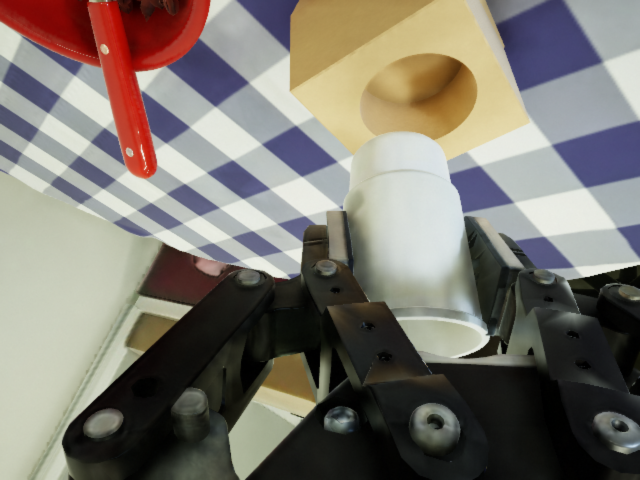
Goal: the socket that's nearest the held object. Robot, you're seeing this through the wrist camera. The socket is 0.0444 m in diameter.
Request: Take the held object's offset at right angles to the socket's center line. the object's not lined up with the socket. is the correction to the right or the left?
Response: to the right
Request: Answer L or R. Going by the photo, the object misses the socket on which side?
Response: L
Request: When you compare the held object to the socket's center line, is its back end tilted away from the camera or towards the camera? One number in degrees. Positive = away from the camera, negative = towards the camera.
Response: 4
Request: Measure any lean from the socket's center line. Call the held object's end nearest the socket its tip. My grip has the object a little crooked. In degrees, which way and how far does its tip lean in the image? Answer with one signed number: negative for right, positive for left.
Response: -4°
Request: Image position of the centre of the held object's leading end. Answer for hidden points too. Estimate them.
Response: [397, 155]
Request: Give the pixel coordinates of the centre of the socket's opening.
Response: [417, 103]
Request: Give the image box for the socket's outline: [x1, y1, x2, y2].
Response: [359, 53, 477, 144]
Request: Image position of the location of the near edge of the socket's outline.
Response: [411, 55]
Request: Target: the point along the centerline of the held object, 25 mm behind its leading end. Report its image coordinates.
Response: [401, 215]
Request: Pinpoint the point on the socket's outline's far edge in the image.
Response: [423, 143]
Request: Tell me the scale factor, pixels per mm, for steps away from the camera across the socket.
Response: 2.0
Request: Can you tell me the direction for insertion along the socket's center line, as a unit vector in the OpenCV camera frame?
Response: [-0.02, -0.83, 0.56]
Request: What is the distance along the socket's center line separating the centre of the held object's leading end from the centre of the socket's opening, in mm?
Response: 25
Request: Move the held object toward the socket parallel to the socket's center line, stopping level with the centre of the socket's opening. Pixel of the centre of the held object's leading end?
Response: [390, 107]
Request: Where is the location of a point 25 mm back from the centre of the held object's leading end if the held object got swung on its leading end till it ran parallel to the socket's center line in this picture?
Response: [405, 211]
